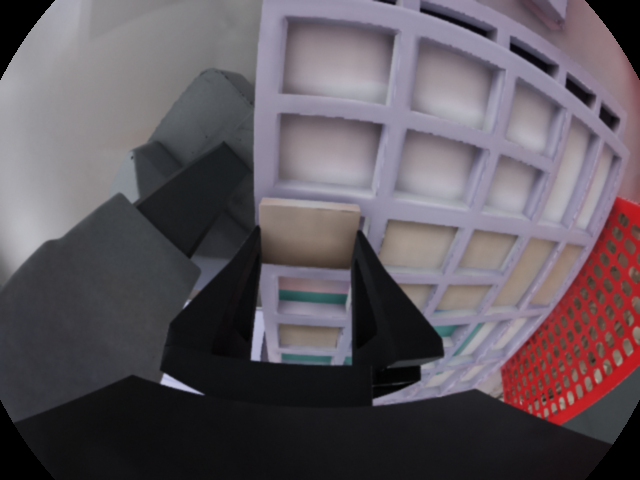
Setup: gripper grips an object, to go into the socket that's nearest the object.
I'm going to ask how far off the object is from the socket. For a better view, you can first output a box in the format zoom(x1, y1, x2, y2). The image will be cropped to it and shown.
zoom(210, 120, 420, 330)
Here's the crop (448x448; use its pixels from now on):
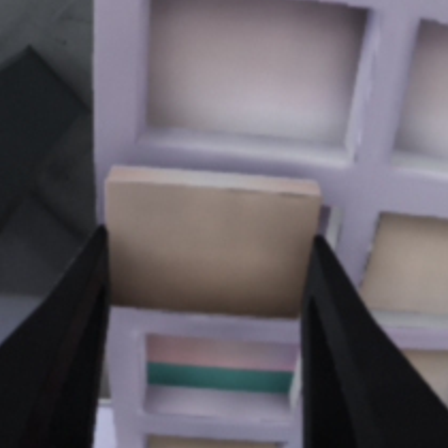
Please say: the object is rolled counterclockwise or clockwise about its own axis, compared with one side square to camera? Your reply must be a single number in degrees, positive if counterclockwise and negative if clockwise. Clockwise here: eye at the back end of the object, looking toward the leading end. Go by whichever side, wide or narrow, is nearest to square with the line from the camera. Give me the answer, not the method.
0
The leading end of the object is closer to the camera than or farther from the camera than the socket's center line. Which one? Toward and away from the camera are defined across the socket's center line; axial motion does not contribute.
Closer
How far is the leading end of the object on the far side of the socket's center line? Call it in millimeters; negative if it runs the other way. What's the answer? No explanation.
-10.7
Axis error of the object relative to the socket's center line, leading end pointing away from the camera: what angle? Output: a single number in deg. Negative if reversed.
3
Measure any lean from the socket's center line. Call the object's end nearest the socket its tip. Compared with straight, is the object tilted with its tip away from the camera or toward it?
It's tilted with its tip away from the camera.
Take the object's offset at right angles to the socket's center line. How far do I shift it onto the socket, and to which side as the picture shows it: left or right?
7.1 mm to the right
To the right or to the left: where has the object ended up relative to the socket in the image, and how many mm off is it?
To the left, 7.1 mm
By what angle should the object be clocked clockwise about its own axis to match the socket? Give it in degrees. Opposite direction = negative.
0
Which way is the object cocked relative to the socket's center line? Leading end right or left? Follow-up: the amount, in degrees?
0°
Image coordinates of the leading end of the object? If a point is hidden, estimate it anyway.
(209, 236)
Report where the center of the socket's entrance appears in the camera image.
(234, 262)
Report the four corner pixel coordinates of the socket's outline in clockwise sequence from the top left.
(135, 190), (345, 207), (318, 322), (137, 309)
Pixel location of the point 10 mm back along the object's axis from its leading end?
(208, 255)
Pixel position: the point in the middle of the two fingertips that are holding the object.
(209, 244)
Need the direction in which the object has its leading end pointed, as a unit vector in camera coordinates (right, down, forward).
[-0.01, -0.51, 0.86]
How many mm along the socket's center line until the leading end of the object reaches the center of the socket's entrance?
3.9 mm
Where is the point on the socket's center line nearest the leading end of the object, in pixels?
(234, 269)
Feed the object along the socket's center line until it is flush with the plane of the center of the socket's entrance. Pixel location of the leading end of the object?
(210, 228)
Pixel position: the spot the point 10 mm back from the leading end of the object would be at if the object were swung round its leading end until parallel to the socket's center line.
(208, 256)
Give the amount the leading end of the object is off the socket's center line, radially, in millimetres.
12.8 mm
